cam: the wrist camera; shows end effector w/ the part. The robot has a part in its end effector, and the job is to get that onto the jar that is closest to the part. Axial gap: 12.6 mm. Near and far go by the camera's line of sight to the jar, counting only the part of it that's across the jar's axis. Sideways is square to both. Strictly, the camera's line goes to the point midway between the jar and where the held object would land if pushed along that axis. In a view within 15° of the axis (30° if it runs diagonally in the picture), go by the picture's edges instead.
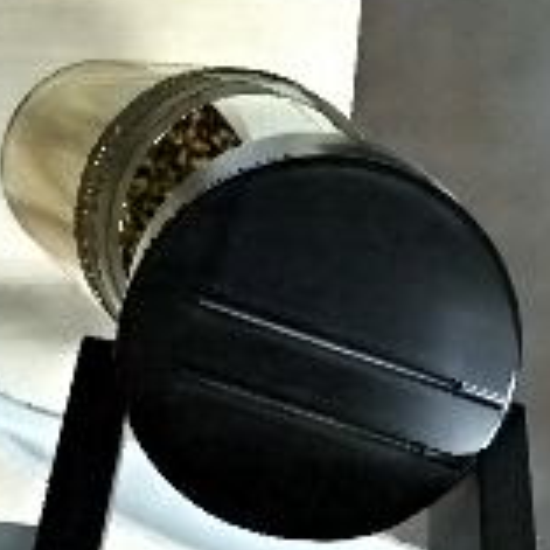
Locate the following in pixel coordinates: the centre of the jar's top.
(256,233)
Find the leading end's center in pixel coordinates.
(308,312)
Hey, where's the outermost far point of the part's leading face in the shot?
(453,399)
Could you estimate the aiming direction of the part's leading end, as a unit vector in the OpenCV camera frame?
[-0.01, -0.27, 0.96]
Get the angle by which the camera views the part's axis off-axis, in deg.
18
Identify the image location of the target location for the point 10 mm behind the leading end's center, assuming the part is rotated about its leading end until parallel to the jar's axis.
(342,332)
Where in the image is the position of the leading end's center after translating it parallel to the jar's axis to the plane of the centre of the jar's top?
(271,291)
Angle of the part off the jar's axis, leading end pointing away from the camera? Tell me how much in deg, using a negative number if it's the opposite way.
+17
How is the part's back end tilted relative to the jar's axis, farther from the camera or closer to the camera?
Closer
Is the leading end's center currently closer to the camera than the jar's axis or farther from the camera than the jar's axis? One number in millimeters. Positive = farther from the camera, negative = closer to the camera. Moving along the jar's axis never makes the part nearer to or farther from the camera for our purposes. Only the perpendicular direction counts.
+6.5
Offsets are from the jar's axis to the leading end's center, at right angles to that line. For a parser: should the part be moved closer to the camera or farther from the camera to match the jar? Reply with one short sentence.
It should be moved closer to the camera.
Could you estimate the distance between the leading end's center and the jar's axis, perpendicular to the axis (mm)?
9.2
